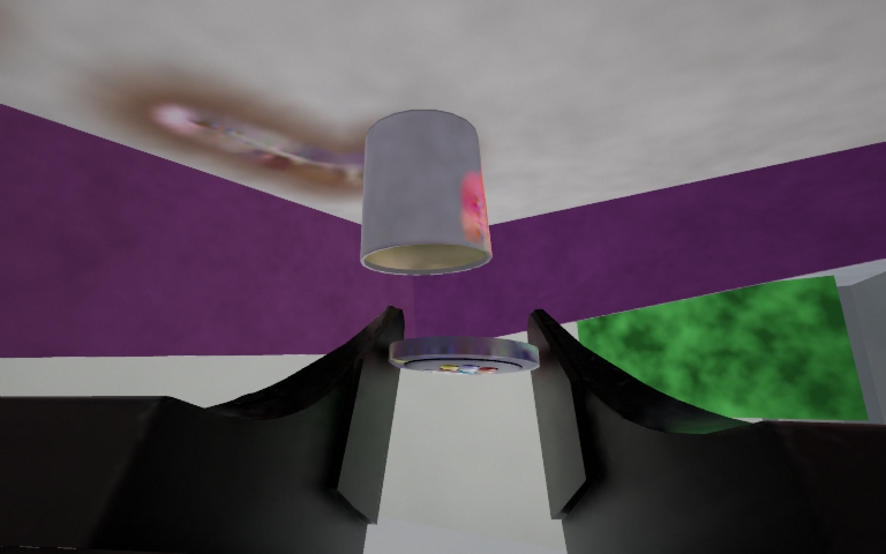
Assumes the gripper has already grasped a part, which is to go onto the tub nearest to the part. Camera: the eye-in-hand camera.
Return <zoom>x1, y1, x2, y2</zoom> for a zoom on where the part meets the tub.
<zoom>300, 160, 560, 420</zoom>
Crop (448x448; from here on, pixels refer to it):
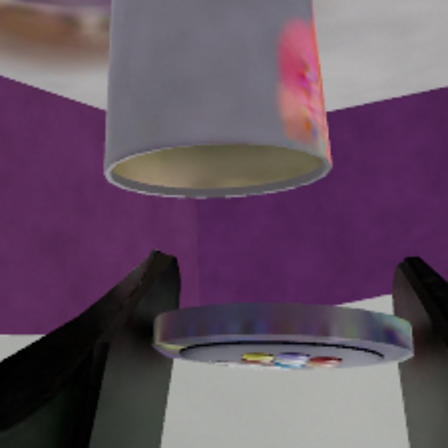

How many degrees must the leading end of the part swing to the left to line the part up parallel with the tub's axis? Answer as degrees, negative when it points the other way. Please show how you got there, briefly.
Leading end at x=281, y=327
10 mm back along its center line: x=280, y=382
If it were straight, that would be at x=284, y=382
The difference has a component of 4.0 px to the left
At about 5.46 px/mm, that's 4.0 / 5.46 = 0.7 mm
Its rear end leans asin(0.7 / 10) = 4° that way, so its leading end points to the right
Answer: 4

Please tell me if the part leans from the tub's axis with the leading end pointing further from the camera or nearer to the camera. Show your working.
If it were straight, the part would be seen about 89° from end-on
It's seen about 81° from end-on
Its rear end leans 89 - 81 = 8° nearer to the camera, so its leading end points further from the camera
Answer: Further

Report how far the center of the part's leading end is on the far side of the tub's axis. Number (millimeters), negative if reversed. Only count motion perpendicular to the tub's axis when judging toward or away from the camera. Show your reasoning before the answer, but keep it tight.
Leading end at x=281, y=327, tub at x=218, y=174
Gap along the axis ≈ 29.9 mm
Pushed straight on, it lands at x=273, y=172
Its miss has a component of 0.2 px further from the camera
Scale that way ≈ 1.22 px/mm
Offset = 0.2 / 1.22 = 0.2 mm
Answer: 0.2
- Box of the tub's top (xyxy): [146, 155, 290, 190]
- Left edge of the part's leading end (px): x=153, y=324
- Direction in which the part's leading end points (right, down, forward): [0.03, -0.94, 0.33]
